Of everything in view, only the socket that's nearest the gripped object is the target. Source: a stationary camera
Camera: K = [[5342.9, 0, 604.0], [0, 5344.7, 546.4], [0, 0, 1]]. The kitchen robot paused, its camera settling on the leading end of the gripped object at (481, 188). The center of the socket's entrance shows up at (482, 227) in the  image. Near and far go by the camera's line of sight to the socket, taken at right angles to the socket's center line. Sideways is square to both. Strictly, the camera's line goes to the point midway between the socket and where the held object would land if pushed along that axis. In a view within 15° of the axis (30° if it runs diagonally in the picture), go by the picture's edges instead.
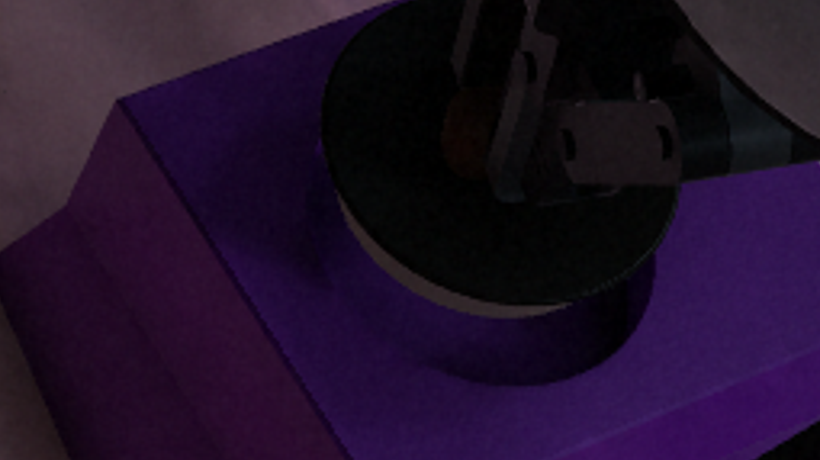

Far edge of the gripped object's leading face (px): (543, 83)
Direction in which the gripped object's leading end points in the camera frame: [-0.27, 0.48, 0.84]
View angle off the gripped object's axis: 36°
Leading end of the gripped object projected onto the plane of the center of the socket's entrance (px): (458, 228)

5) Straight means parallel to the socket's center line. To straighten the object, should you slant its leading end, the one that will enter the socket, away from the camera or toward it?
toward

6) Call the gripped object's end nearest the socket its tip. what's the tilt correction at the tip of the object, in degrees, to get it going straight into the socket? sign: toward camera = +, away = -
+2°

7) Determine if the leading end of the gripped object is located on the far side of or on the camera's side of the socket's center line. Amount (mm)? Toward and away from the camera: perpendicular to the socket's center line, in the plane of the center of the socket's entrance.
Camera's side, 2.8 mm

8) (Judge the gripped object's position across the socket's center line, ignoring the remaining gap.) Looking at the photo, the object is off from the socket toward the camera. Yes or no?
Yes

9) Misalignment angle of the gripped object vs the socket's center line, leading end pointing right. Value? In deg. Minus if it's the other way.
3
